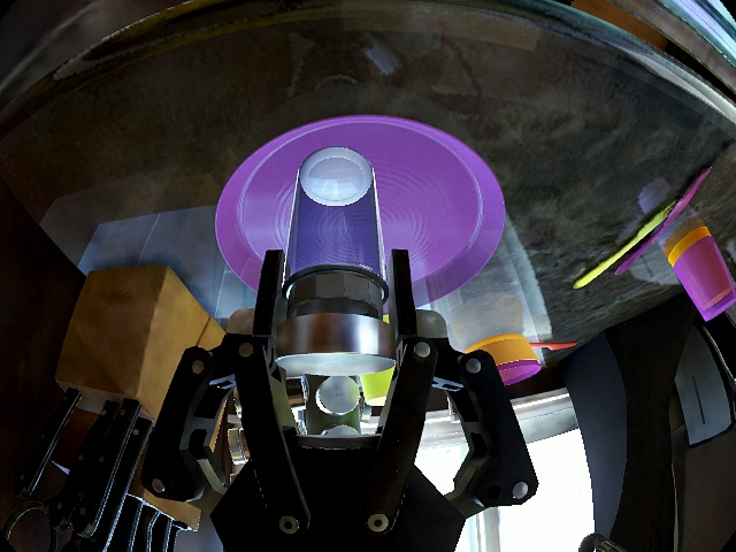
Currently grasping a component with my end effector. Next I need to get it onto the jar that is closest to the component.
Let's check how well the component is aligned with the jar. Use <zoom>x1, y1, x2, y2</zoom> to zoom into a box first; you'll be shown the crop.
<zoom>200, 230, 370, 400</zoom>
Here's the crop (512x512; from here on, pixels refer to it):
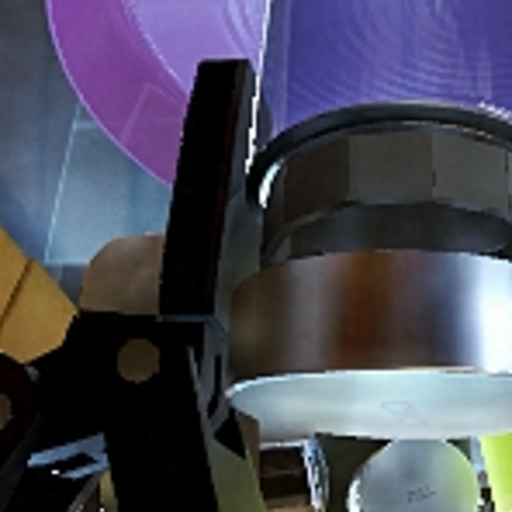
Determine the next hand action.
Swing the component's back end 7° toward the viewer, pivoting on its leading end. Move the component 1.6 mm away from the viewer. Then guide it straight on.
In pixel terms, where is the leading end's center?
[408, 311]
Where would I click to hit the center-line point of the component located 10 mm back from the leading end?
[407, 391]
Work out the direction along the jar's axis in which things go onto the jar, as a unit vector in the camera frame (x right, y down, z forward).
[-0.06, -0.82, 0.56]
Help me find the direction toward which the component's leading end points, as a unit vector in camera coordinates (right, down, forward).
[-0.03, -0.89, 0.46]
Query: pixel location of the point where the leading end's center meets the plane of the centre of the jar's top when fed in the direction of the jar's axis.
[407, 264]
